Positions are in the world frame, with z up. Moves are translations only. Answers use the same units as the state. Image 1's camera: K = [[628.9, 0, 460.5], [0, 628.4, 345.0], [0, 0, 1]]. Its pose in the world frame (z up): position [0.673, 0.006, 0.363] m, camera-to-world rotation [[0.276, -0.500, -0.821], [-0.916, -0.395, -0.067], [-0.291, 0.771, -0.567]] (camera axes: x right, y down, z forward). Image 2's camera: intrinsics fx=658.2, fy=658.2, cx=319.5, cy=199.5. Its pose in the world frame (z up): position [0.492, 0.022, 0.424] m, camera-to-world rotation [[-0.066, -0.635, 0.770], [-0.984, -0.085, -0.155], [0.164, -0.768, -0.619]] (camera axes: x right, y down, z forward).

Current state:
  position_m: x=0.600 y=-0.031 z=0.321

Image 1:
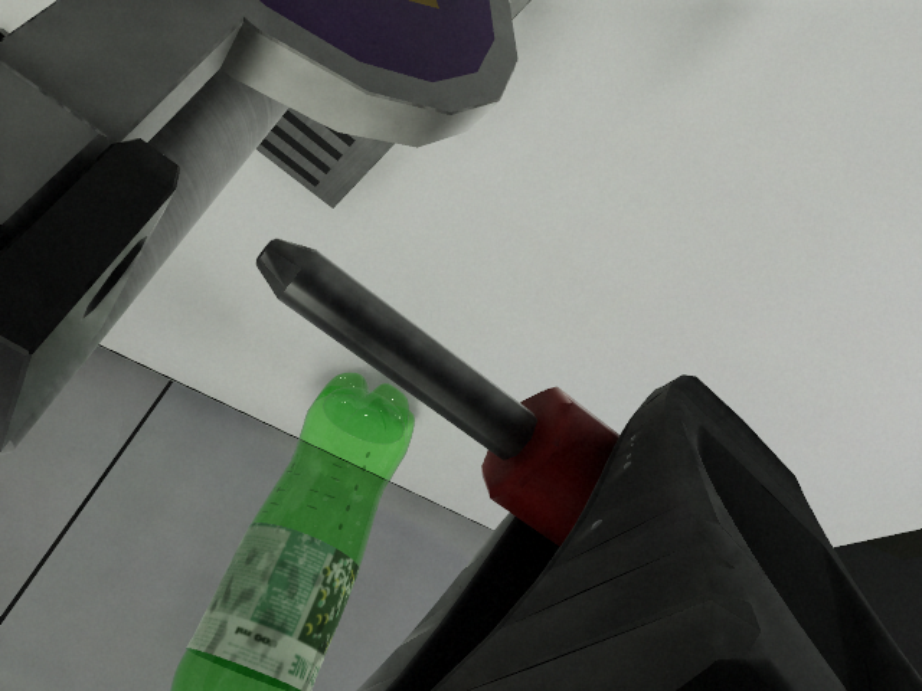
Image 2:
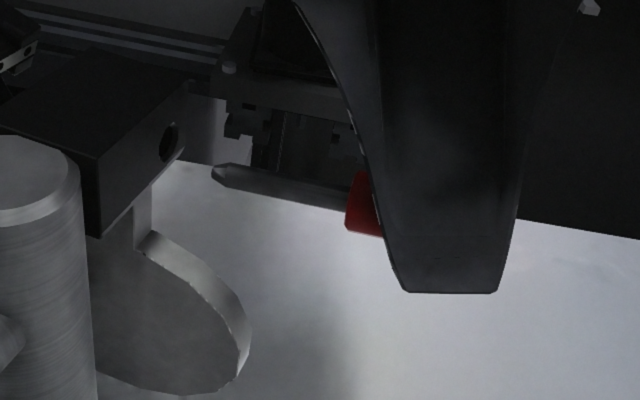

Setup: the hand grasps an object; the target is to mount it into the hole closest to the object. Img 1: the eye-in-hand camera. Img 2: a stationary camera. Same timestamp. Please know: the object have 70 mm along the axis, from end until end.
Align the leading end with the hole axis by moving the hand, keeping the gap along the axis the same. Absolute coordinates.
x=0.595 y=-0.029 z=0.329
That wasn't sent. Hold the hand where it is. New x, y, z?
x=0.600 y=-0.031 z=0.321
